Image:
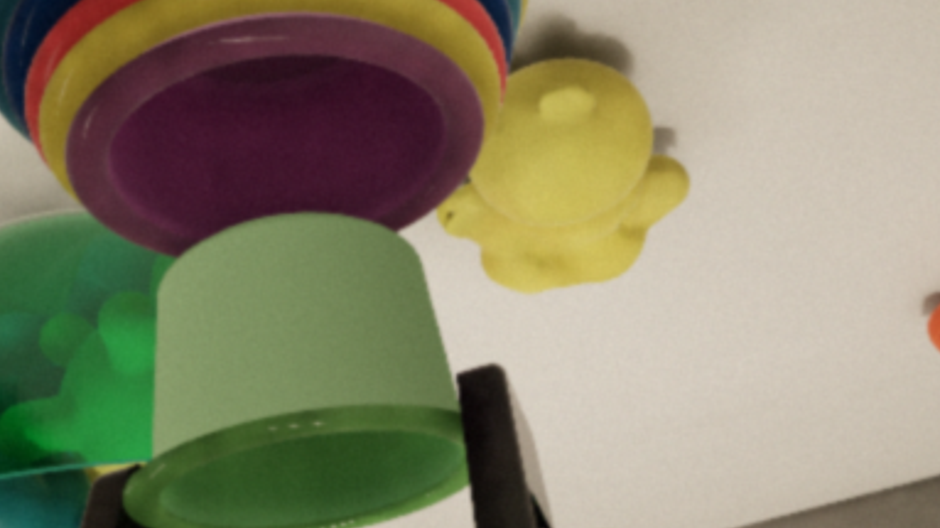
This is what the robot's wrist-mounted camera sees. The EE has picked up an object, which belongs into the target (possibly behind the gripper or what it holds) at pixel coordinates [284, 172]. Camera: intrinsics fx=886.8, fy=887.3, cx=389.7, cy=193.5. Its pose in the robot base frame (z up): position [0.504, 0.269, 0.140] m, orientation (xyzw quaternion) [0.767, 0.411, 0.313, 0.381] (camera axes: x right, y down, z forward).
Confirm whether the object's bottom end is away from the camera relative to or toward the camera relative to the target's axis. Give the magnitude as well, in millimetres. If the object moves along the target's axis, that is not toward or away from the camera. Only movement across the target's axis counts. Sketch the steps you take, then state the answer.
Leading end at [291, 277], target at [284, 172]
Gap along the axis ≈ 1.6 mm
Pushed straight in, it lands at [290, 269]
Its miss has a component of 95.8 px away from the camera
Scale that way ≈ 3.18 px/mm
Offset = 95.8 / 3.18 = 30.1 mm
Answer: away, 30.1 mm
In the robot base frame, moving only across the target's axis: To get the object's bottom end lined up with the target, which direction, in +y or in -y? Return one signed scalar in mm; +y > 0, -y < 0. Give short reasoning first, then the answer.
Move right ≈ 0.9 mm, along [0.50, 0.86, 0.00]
Move away from the camera ≈ -30.1 mm, along [0.86, -0.50, 0.00]
y: 0.9 × 0.86 + -30.1 × -0.5 = 15.8 mm
Answer: 15.8
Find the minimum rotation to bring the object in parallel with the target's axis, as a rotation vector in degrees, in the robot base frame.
[1, 3, 0]
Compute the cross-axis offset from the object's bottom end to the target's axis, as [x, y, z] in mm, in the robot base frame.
[-25.5, 16.0, 0.0]
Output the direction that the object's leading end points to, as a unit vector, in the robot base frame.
[0.05, -0.02, -1.00]
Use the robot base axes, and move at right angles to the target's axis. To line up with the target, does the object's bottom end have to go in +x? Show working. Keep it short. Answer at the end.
Move right ≈ 0.9 mm, along [0.50, 0.86, 0.00]
Move away from the camera ≈ -30.1 mm, along [0.86, -0.50, 0.00]
x: 0.9 × 0.5 + -30.1 × 0.86 = -25.4 mm
Answer: no
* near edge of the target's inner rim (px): [271, 58]
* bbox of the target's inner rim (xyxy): [106, 59, 453, 255]
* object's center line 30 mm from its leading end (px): [311, 447]
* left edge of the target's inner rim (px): [107, 193]
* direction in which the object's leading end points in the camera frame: [-0.16, -0.81, 0.56]
